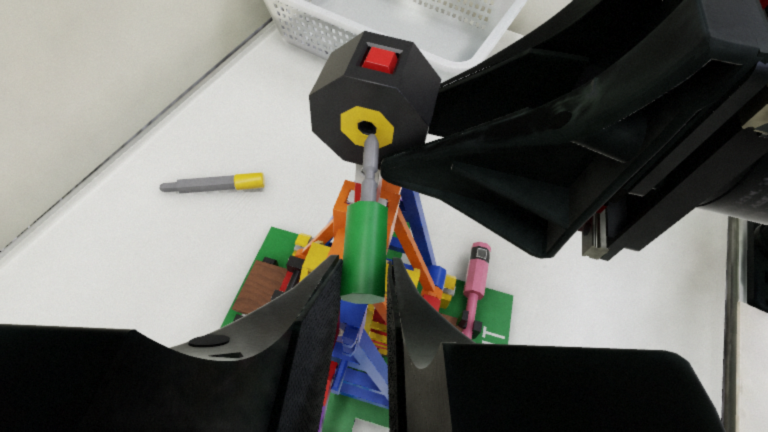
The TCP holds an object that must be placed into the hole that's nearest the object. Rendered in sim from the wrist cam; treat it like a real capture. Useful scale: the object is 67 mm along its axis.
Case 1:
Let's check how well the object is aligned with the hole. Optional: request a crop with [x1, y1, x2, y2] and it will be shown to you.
[330, 120, 430, 220]
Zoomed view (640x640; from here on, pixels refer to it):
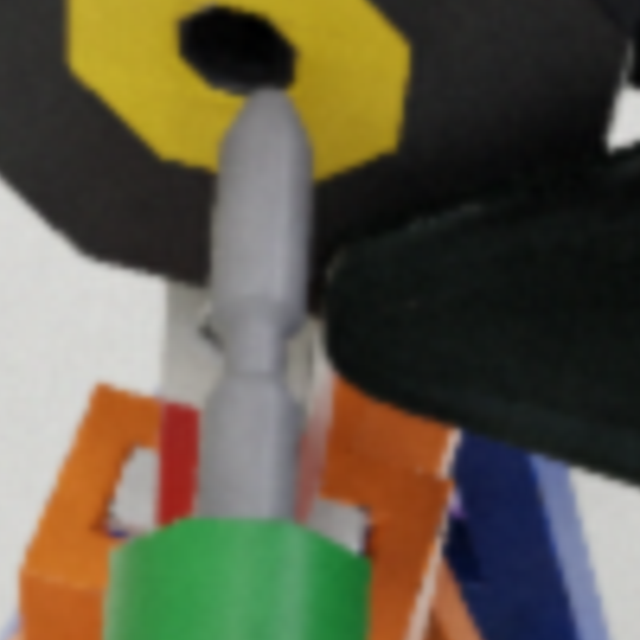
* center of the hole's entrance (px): (236, 56)
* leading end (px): (269, 97)
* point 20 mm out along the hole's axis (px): (146, 293)
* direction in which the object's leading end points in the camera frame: [0.04, -0.91, 0.41]
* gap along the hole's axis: 1.4 mm
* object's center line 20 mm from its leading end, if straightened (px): (182, 337)
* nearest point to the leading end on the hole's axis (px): (230, 71)
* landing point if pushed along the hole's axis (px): (275, 82)

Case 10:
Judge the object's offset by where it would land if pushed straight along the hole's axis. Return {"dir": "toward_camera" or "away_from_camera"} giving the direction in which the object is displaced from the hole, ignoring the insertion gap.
{"dir": "away_from_camera"}

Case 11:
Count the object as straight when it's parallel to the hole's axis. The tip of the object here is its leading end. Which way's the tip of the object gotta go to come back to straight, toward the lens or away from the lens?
Away

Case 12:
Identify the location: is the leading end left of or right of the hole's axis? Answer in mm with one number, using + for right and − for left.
2.9

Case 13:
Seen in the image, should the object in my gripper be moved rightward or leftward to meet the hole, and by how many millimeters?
Leftward, 2.9 mm
